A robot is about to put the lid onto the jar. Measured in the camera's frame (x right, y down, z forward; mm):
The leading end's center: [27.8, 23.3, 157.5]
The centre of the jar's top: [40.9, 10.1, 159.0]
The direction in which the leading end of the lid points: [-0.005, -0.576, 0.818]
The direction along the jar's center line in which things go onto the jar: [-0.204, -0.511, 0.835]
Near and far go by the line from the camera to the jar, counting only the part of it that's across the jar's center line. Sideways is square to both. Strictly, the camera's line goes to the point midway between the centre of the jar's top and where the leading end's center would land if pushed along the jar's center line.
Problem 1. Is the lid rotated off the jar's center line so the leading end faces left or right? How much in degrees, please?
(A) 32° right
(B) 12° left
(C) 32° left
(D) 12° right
D

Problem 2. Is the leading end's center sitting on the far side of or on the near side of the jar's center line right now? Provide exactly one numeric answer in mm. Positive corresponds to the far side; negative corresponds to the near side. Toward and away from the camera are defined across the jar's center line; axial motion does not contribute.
+1

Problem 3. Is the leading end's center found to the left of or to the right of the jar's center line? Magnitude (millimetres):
18 mm left
